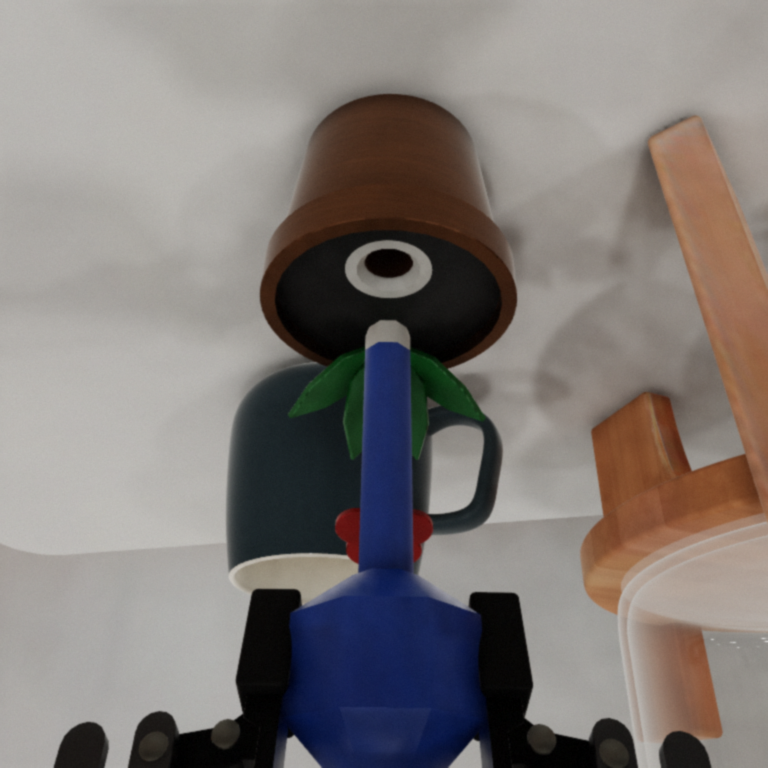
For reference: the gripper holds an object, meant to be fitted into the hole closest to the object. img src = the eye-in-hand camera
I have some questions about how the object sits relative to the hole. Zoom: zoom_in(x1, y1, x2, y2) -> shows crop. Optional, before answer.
zoom_in(280, 170, 590, 480)
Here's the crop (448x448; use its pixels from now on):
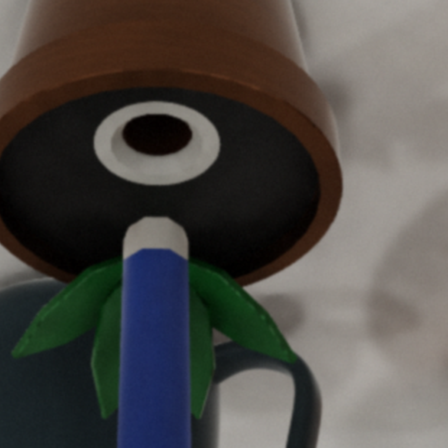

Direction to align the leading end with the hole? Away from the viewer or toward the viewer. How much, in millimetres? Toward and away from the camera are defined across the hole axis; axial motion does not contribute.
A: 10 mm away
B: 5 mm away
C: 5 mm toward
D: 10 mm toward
B

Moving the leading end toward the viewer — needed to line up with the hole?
no

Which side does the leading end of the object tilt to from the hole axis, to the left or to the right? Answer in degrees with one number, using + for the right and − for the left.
-0.6

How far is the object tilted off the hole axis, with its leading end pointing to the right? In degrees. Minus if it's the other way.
-0.6

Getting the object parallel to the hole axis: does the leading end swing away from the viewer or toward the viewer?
toward

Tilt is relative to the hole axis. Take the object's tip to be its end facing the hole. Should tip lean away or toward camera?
toward
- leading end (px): (155, 233)
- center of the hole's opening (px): (156, 145)
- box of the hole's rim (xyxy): [114, 116, 199, 172]
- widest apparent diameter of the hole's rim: 86 px
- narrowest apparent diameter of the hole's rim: 57 px
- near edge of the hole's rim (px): (157, 115)
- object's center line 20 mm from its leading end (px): (155, 339)
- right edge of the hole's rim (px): (200, 146)
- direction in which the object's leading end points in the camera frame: [0.01, -0.82, 0.57]
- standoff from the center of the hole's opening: 22 mm
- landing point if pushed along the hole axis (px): (158, 126)
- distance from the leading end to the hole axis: 5 mm
